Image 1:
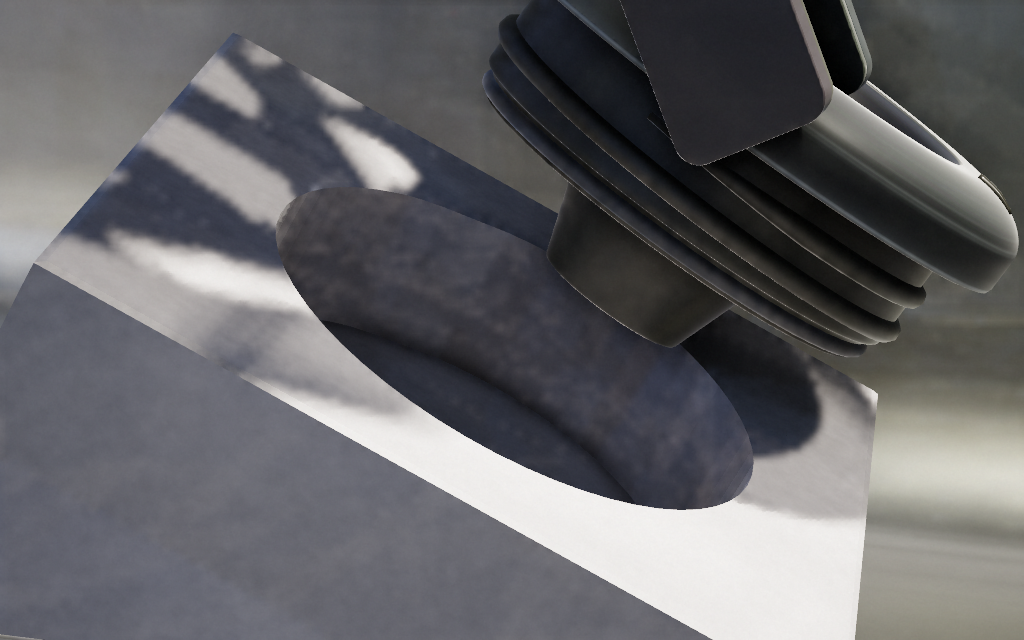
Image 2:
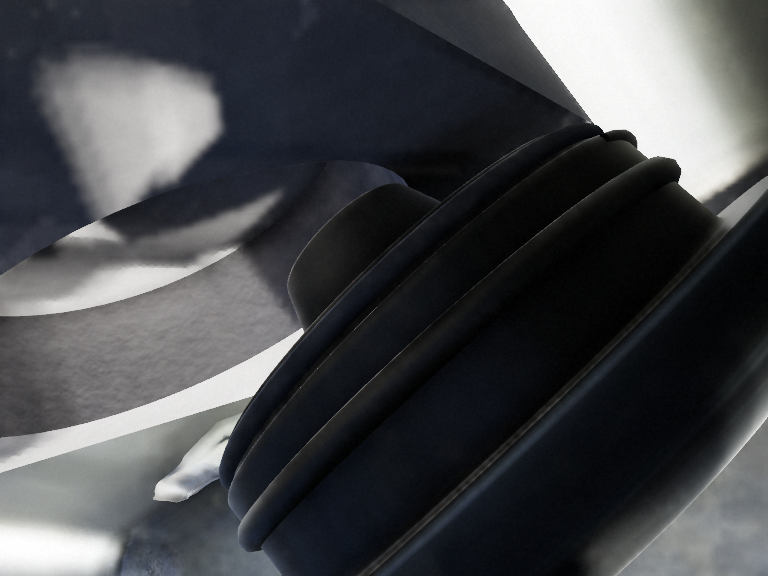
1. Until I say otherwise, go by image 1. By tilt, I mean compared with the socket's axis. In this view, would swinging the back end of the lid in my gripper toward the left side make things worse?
No
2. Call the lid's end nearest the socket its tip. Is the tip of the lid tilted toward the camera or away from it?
toward
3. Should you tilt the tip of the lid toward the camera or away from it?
away
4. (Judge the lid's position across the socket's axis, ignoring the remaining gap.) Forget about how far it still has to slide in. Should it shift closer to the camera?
Yes
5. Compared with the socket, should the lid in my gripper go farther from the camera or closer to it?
It should go closer to the camera.
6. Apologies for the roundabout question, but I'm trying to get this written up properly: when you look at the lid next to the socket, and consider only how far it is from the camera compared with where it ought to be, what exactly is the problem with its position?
It's too far from the camera
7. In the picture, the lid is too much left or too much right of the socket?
Too much right
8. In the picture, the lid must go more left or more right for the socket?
More left
